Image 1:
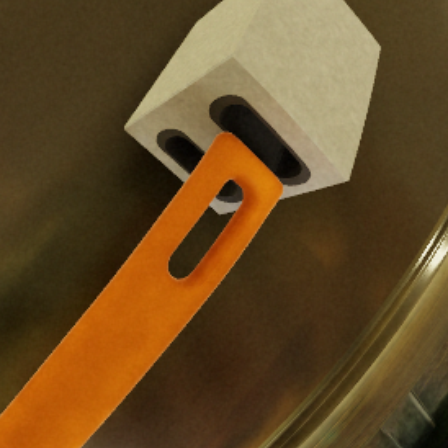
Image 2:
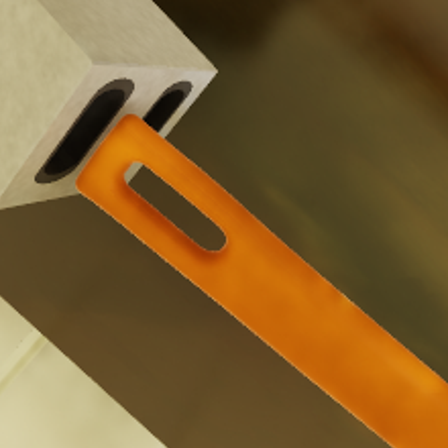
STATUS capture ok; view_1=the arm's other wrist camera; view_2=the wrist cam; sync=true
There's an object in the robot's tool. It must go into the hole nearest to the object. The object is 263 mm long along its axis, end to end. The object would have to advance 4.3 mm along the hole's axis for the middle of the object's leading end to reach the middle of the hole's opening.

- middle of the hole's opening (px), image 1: (260, 143)
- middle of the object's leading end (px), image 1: (256, 157)
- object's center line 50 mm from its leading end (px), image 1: (124, 337)
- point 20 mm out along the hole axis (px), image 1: (229, 209)
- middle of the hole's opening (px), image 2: (84, 133)
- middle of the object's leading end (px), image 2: (98, 146)
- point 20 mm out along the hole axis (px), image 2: (145, 203)
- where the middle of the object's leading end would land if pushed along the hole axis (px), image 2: (85, 131)
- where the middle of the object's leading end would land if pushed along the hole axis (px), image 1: (262, 144)

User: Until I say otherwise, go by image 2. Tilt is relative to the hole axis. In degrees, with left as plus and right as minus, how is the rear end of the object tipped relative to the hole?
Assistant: -9°

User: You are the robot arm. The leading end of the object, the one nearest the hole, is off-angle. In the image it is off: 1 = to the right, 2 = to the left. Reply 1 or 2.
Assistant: 2

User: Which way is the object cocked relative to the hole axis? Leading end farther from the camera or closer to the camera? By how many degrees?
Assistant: closer, 15°

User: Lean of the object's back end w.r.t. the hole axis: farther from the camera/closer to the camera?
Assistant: farther
